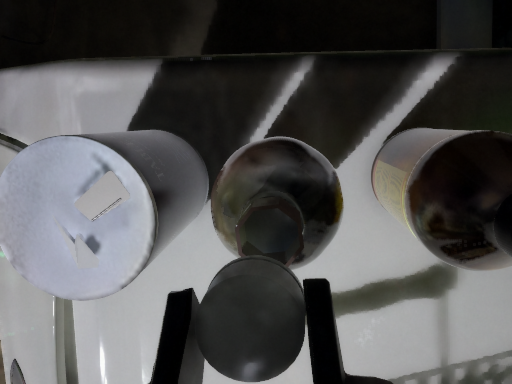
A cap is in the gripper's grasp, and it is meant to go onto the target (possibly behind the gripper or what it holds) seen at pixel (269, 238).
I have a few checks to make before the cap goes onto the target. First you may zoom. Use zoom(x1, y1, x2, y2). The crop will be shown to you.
zoom(110, 144, 350, 384)
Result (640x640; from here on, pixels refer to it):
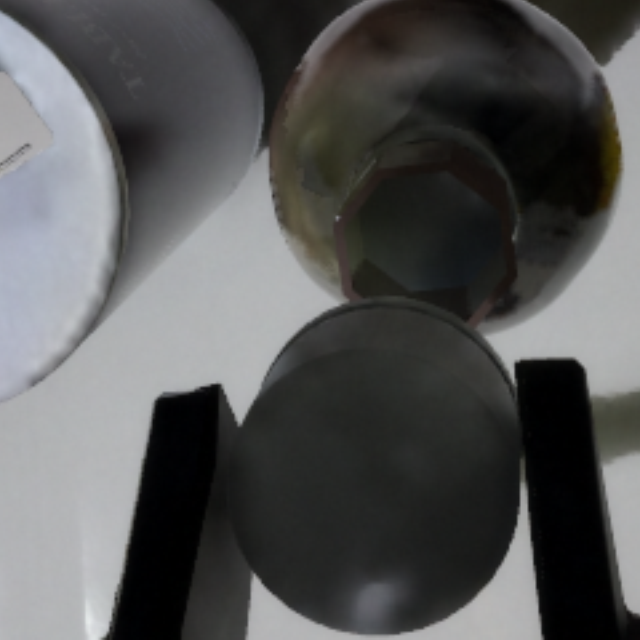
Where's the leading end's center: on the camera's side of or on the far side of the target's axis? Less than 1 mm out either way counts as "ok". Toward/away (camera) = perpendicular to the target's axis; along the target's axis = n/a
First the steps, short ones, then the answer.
Leading end at (389, 426), target at (424, 251)
Gap along the axis ≈ 24.6 mm
Pushed straight on, it lands at (404, 351)
Its miss has a component of 102.9 px away from the camera
Scale that way ≈ 7.07 px/mm
Offset = 102.9 / 7.07 = 14.6 mm
=> Far side
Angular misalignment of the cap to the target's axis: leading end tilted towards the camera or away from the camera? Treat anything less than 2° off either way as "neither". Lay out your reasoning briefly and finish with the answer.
Leading end at (389, 426)
20 mm back along its center line: (373, 498)
If it were straight, that would be at (371, 510)
The difference has a component of 11.9 px towards the camera
At about 9.4 px/mm, that's 11.9 / 9.4 = 1.3 mm
Its tail end leans asin(1.3 / 20) = 4° that way, so its leading end points away from the camera
=> Away
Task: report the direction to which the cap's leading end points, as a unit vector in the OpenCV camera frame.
[0.08, -0.10, 0.99]
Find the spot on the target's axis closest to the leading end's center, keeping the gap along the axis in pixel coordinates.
(412, 308)
